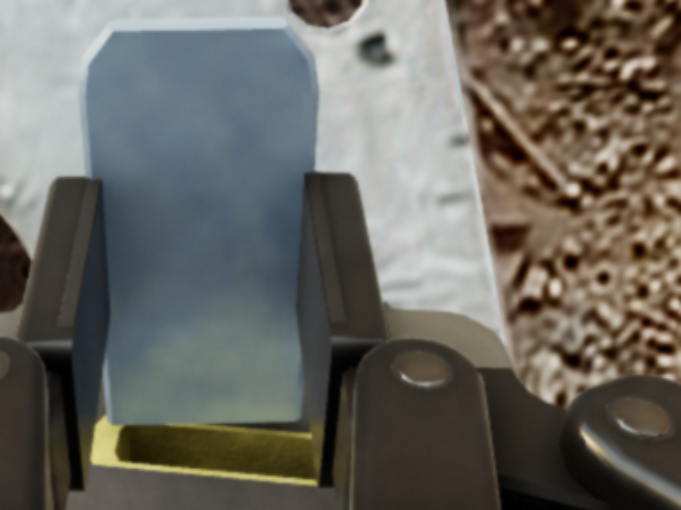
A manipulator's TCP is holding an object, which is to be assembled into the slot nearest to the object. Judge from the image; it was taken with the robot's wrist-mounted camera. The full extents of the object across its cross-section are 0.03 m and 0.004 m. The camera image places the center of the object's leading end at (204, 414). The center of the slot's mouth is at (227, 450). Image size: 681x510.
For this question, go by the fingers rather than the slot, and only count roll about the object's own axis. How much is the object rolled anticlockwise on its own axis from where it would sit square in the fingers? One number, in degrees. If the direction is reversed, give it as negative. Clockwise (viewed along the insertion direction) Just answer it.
1
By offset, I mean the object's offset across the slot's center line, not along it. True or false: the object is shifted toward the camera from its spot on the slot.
False
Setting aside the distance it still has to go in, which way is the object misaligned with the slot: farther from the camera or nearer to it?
Farther
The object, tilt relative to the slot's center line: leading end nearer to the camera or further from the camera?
Nearer
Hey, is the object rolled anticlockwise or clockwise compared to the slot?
Anticlockwise
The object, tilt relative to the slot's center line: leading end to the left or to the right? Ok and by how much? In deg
Right, 2°
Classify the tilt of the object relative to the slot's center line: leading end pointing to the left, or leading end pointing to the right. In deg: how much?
Right, 2°
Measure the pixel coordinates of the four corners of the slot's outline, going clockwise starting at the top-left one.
(122, 421), (339, 441), (339, 482), (112, 461)
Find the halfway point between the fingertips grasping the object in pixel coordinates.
(203, 229)
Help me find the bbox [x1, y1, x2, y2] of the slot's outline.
[112, 421, 339, 482]
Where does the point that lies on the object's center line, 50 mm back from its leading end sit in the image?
(199, 122)
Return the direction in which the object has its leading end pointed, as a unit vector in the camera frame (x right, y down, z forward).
[0.01, 0.85, 0.53]
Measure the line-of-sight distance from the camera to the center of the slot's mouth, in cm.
15.4 cm
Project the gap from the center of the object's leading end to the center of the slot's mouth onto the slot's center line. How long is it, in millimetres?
3.4 mm
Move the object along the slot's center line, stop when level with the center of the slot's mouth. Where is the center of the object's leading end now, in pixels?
(203, 430)
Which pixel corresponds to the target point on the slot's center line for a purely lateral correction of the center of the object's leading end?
(228, 435)
